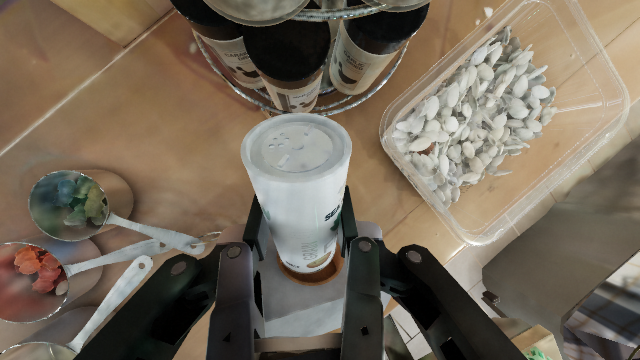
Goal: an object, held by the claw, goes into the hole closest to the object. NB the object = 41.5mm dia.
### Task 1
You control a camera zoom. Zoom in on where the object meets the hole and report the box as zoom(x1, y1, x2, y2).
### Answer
zoom(140, 50, 430, 340)
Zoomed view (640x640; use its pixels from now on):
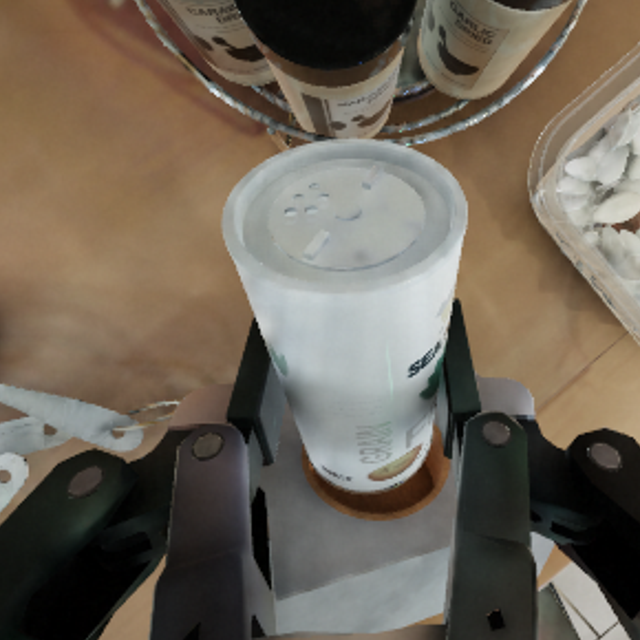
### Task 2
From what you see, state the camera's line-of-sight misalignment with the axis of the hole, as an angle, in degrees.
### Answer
40
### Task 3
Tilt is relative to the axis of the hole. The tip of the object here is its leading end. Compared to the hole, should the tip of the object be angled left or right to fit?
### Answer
Left.
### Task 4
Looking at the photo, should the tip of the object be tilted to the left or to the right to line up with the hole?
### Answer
To the left.
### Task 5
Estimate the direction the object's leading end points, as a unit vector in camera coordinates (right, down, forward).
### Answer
[-0.01, 0.66, 0.75]
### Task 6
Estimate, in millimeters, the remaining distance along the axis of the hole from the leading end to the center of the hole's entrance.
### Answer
11.5 mm
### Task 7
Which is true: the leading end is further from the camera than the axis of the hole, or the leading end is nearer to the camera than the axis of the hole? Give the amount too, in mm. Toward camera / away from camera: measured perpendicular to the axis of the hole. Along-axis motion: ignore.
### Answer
1.0 mm nearer
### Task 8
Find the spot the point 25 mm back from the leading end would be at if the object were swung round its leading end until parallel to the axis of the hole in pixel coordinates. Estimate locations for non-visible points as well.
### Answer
(374, 367)
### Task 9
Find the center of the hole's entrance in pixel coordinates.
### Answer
(376, 449)
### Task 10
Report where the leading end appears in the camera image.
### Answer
(368, 427)
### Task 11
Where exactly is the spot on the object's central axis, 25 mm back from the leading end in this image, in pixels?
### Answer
(364, 389)
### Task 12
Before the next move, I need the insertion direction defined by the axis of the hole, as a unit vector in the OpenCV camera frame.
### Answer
[-0.11, 0.86, 0.50]
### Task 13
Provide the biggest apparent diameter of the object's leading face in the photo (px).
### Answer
130
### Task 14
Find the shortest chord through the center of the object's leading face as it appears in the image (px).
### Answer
123
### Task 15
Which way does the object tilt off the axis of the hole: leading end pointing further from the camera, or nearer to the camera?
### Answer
further
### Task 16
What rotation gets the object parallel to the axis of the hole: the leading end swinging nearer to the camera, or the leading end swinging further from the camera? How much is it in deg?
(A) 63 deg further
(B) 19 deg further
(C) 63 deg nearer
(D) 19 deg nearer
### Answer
D
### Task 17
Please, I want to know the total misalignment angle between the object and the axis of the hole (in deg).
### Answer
19
